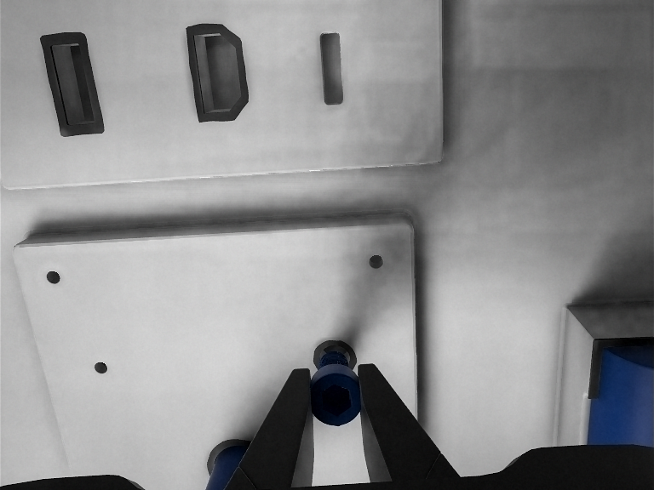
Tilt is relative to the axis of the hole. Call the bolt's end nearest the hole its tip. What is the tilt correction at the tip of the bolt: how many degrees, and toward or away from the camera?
15° toward the camera
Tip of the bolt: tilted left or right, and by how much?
Left by 2°
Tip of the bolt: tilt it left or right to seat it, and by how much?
Right by 2°
